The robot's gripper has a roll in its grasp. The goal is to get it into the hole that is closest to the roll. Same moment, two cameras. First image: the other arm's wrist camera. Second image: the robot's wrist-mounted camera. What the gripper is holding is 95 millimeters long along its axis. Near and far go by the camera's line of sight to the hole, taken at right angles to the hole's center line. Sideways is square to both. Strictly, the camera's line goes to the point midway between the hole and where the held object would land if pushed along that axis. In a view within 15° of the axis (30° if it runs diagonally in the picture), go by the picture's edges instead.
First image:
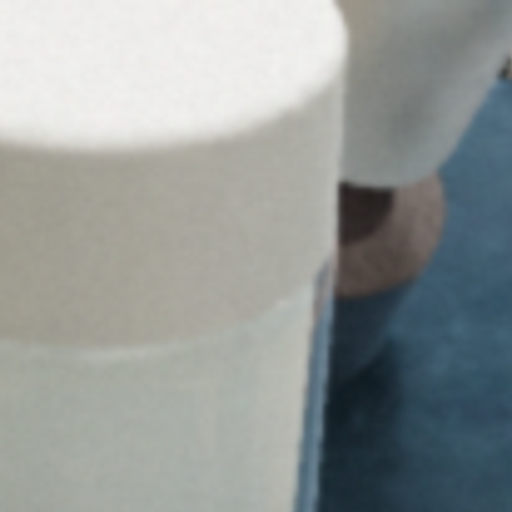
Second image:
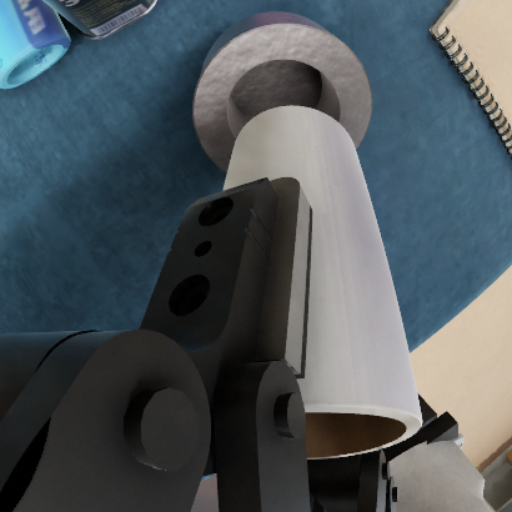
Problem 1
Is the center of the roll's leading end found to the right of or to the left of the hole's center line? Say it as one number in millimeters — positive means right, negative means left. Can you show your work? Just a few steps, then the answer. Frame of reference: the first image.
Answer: Leading end at [367, 110], hole at [303, 173]
Gap along the axis ≈ 29.7 mm
Pushed straight in, it lands at [327, 186]
Its miss has a component of 27.4 px right
Scale that way ≈ 3.84 px/mm
Offset = 27.4 / 3.84 = 7.1 mm
So: 7.1
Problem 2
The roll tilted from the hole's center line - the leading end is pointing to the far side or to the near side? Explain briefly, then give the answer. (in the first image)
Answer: If it were straight, the roll would be seen about 47° from end-on
It's seen about 39° from end-on
Its back end leans 47 - 39 = 8° to the near side, so its leading end points to the far side
So: Far side
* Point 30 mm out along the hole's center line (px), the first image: [343, 96]
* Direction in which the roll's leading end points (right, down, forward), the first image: [-0.23, 0.33, 0.92]
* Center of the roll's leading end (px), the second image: [295, 163]
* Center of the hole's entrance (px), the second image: [284, 114]
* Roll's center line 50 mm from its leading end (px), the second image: [298, 266]
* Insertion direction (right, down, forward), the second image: [-0.13, -0.64, 0.76]
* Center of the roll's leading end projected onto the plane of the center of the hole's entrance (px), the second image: [285, 129]
